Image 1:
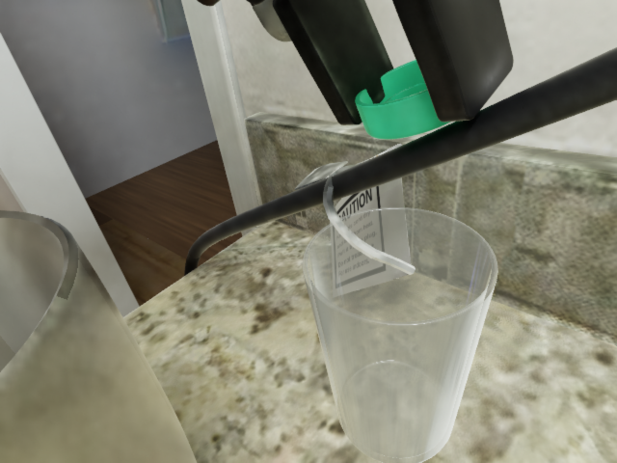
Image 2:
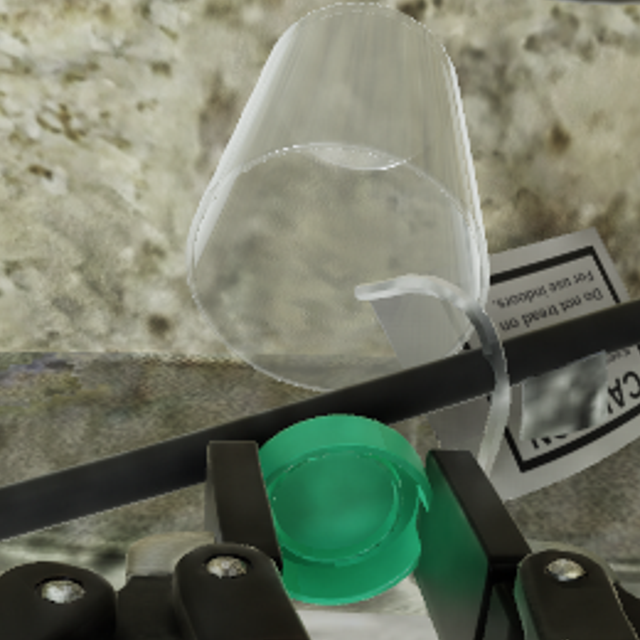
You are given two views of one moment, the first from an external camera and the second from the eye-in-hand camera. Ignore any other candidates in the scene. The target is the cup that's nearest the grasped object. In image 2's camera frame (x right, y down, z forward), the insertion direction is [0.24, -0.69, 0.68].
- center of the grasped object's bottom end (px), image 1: x=421, y=111
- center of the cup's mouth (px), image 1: x=394, y=254
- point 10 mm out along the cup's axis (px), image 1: x=395, y=224
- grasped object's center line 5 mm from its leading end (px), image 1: x=416, y=93
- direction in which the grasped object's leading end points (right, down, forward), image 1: [0.41, 0.77, 0.50]
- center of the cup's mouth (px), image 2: x=336, y=278
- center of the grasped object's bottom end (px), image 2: x=332, y=494
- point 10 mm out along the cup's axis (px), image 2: x=330, y=312
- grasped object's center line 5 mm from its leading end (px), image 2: x=336, y=512
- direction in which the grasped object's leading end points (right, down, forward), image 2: [0.05, -0.54, 0.84]
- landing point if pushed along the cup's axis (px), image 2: x=351, y=354
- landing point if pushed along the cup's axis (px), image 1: x=416, y=224
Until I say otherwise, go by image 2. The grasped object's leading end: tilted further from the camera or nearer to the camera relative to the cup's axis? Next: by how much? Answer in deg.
13° further
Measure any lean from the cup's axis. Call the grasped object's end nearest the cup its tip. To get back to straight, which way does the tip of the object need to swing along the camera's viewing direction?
Toward the camera
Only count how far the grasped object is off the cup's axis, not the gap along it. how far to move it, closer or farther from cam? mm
closer, 16.3 mm
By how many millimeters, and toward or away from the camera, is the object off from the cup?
16.3 mm away from the camera.
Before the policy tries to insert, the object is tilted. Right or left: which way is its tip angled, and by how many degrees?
Left, 12 degrees
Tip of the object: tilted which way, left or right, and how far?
12° to the left
